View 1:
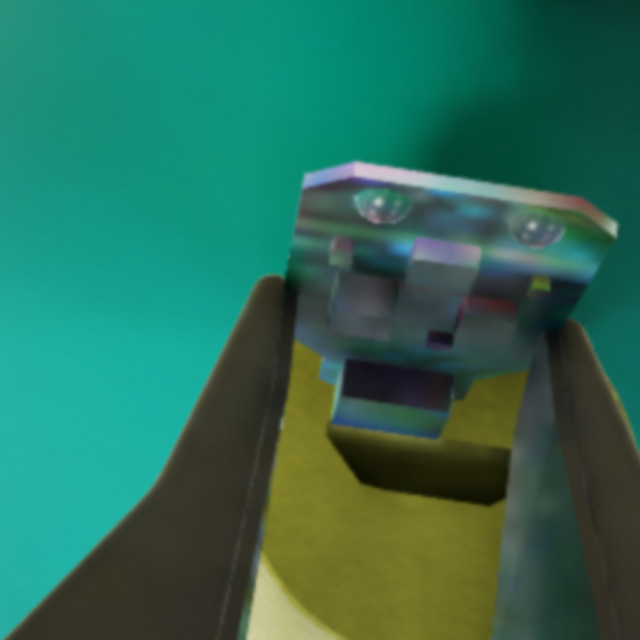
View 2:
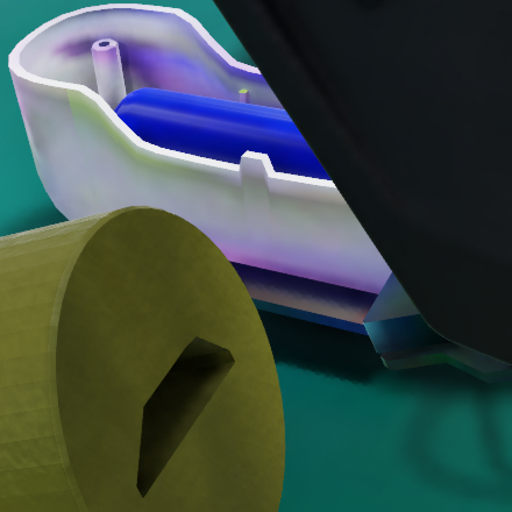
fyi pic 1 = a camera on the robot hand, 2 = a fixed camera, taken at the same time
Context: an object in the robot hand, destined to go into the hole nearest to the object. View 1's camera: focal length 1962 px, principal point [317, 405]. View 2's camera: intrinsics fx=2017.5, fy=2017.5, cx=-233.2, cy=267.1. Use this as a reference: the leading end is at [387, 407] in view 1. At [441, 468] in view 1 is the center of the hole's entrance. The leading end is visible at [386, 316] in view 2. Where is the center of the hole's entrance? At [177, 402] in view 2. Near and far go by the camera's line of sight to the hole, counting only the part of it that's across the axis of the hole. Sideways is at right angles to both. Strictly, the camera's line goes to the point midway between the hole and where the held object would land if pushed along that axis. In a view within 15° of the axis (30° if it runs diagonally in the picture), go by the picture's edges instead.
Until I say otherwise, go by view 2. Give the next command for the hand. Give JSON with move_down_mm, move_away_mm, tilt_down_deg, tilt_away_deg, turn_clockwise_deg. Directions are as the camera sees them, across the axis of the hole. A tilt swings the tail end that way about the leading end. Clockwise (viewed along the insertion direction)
{"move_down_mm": 4.6, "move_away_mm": -5.9, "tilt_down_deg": 0, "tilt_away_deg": -1, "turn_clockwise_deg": 0}
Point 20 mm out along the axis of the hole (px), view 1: [479, 404]
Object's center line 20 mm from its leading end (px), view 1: [420, 323]
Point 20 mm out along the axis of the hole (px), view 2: [374, 372]
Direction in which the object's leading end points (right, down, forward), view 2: [-0.71, 0.17, 0.68]
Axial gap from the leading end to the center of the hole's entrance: 19 mm
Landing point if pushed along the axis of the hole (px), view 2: [203, 347]
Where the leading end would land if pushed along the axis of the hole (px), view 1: [360, 468]
